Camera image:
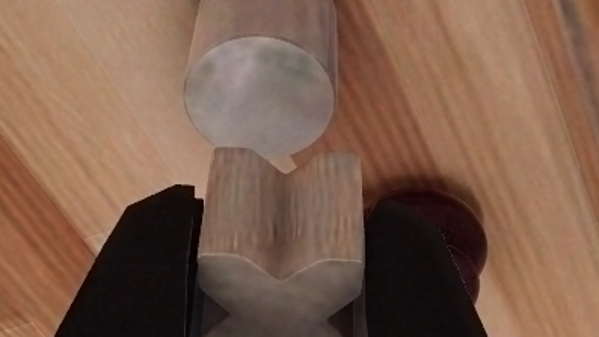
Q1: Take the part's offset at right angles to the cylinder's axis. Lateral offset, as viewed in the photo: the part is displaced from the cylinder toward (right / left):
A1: Right
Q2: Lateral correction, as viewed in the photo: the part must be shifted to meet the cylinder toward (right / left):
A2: Left
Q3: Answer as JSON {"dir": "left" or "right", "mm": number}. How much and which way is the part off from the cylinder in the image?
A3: {"dir": "right", "mm": 5.7}
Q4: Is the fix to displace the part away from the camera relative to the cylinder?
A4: No
